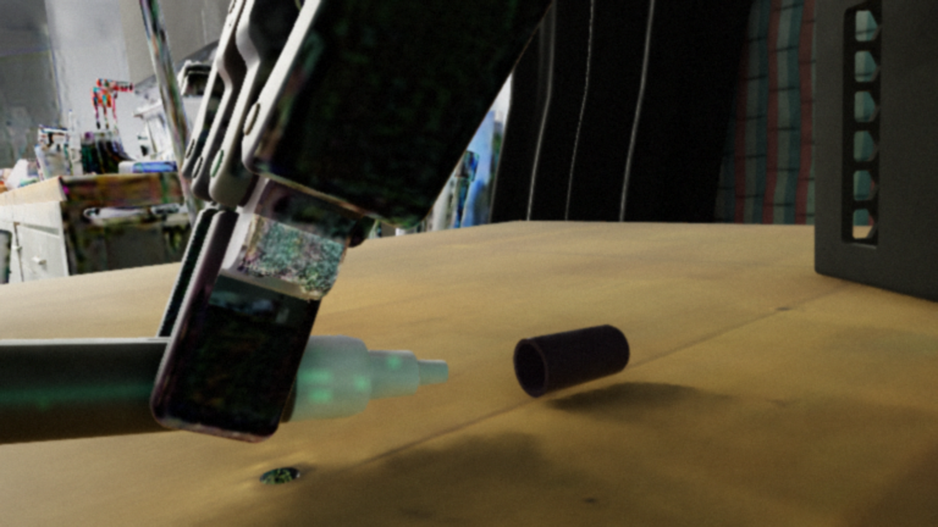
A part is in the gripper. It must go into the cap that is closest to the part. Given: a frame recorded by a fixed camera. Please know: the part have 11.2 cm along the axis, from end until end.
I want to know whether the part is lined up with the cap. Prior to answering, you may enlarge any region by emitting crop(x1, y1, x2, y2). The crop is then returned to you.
crop(290, 230, 560, 500)
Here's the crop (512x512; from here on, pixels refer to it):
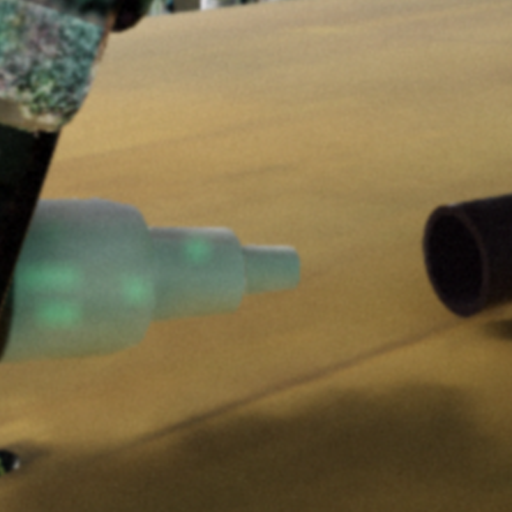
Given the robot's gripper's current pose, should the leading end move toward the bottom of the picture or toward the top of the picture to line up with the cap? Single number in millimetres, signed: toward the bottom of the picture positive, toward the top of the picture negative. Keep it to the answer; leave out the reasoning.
3.7
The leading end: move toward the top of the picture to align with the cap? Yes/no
no
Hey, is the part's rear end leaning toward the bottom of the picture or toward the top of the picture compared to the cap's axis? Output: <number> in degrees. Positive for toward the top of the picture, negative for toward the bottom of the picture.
9
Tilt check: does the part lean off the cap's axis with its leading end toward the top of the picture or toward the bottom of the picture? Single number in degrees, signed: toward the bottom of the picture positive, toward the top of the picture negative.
9
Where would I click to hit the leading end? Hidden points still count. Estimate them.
(291, 268)
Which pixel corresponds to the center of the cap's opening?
(455, 261)
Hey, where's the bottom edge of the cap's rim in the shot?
(465, 307)
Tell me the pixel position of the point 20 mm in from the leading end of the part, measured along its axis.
(131, 275)
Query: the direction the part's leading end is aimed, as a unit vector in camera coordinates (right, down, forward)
[0.87, 0.04, 0.49]
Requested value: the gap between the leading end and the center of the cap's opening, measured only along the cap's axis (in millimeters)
23.1
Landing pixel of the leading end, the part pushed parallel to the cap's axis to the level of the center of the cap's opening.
(448, 232)
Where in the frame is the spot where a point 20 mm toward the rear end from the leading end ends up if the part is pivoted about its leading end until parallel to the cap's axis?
(133, 303)
